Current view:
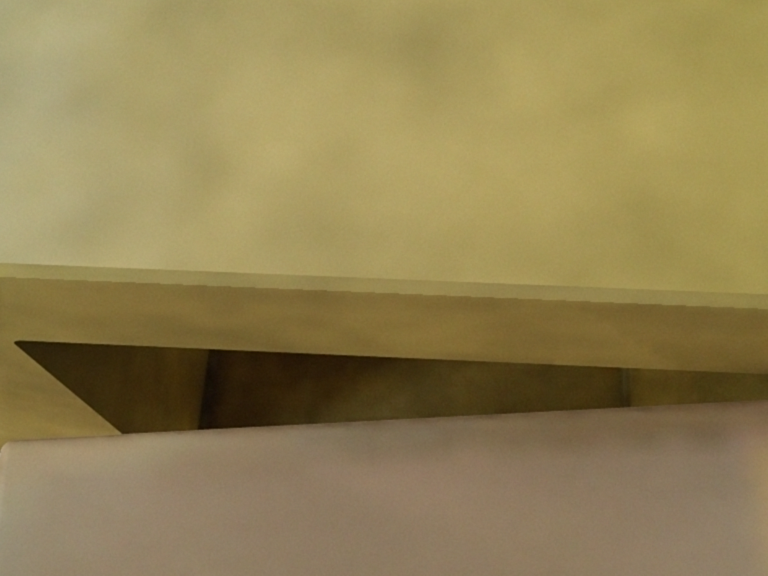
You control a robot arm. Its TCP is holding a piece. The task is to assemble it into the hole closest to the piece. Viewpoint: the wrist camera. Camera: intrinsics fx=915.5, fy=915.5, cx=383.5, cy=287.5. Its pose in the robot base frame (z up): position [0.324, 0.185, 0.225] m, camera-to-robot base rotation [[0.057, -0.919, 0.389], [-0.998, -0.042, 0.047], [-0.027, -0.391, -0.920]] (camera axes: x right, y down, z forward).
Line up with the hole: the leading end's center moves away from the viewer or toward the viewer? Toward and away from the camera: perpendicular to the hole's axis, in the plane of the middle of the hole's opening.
Away
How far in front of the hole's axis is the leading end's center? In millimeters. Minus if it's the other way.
+1.6
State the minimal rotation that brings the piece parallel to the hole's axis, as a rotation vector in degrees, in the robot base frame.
[0, 0, -6]
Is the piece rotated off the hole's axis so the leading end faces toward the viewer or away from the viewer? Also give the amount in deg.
0 deg
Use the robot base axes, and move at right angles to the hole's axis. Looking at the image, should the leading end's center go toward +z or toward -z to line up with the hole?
-z
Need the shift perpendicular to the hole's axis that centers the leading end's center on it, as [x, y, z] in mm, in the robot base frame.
[0.0, -1.0, -1.7]
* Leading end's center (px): x=397, y=492
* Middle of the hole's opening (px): x=409, y=451
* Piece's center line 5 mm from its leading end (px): x=399, y=542
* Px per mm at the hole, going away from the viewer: 2.1
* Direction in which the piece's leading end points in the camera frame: [-0.05, -0.92, 0.39]
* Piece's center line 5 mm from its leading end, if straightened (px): x=394, y=542
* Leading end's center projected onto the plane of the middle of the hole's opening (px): x=399, y=447
